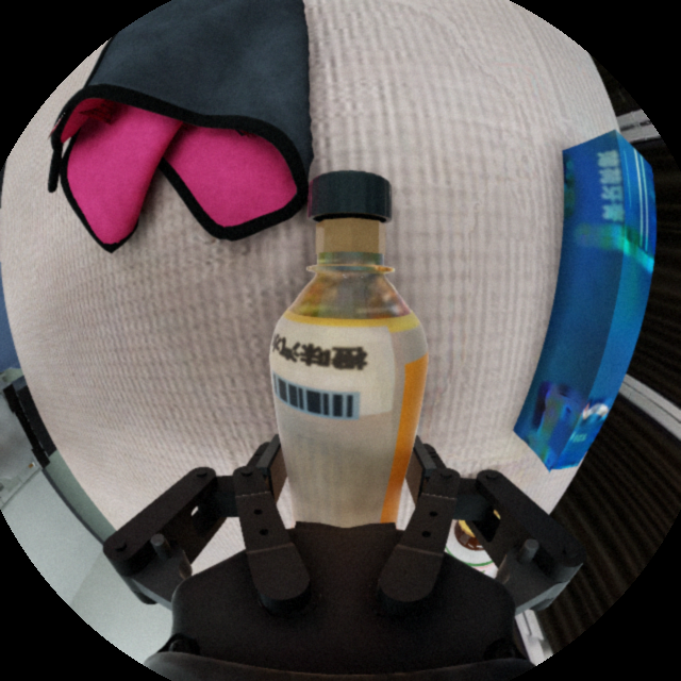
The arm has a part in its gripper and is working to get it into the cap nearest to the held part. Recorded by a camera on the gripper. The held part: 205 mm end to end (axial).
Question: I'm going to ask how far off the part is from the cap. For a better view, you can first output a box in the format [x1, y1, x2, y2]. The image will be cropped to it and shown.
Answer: [160, 140, 450, 430]
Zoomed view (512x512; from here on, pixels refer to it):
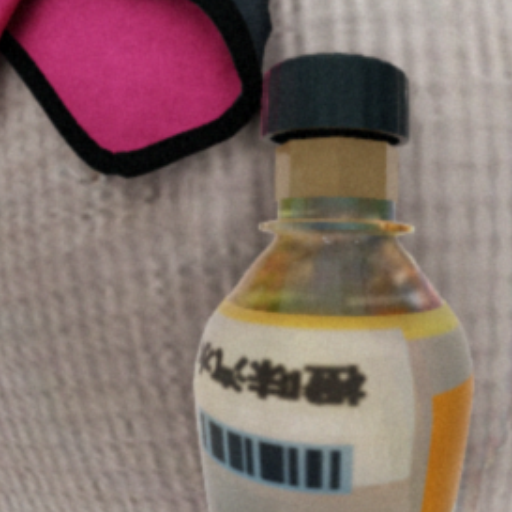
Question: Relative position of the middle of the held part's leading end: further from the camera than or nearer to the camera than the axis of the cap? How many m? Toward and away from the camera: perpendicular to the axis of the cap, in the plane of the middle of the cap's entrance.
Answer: Can't tell exactly from this view: somewhere between 0.006 m nearer and 0.005 m further. I'd look again from closer, or from another side.
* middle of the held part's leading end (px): [337, 148]
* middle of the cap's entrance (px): [335, 139]
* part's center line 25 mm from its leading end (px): [335, 263]
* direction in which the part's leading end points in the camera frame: [0.01, -0.96, -0.26]
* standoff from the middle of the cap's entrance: 0.002 m
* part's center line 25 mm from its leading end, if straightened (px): [335, 263]
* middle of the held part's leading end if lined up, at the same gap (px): [335, 148]
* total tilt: 2°
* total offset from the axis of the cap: 0.000 m
